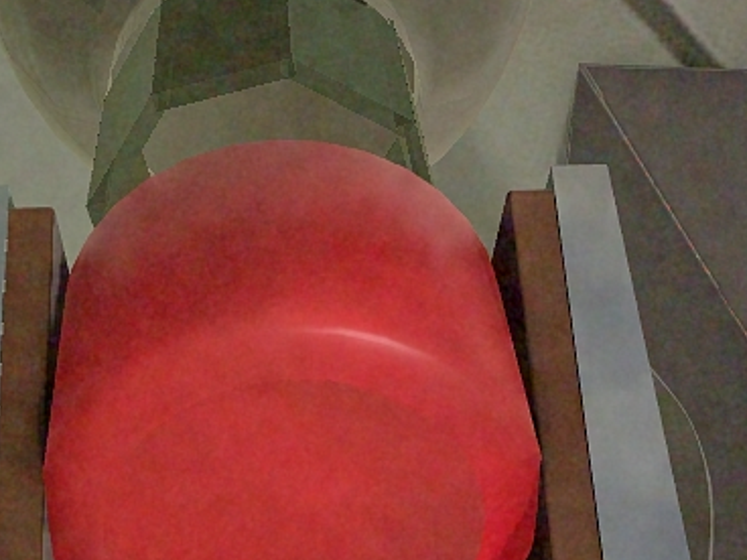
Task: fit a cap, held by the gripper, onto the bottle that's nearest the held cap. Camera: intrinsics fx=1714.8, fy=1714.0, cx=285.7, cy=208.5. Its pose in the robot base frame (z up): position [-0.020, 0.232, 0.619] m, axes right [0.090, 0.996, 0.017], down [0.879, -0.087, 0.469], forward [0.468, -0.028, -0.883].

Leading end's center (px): [281, 314]
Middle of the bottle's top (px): [268, 226]
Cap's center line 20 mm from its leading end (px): [292, 498]
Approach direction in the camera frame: [-0.02, -0.47, 0.88]
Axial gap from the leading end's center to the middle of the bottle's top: 2 mm
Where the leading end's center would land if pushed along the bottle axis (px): [280, 301]
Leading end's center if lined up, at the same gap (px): [268, 238]

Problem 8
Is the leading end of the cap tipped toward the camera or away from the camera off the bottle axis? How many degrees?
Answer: Toward, 4°

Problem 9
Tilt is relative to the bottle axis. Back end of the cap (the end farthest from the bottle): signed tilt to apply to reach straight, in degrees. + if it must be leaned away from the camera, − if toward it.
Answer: -4°

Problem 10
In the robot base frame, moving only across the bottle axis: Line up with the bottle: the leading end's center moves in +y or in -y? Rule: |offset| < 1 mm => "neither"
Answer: neither

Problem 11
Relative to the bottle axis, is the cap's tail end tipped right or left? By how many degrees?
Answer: Right, 1°

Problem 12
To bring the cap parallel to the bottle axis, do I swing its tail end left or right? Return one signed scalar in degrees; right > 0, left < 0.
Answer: -1

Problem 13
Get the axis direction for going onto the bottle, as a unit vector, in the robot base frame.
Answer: [0.00, 0.00, -1.00]

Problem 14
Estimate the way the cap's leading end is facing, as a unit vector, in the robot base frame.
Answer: [-0.07, -0.02, -1.00]

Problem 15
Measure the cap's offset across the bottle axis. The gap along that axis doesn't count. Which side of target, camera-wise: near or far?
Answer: Far.

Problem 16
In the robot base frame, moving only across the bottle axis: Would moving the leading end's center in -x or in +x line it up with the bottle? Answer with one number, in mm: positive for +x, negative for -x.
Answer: -6
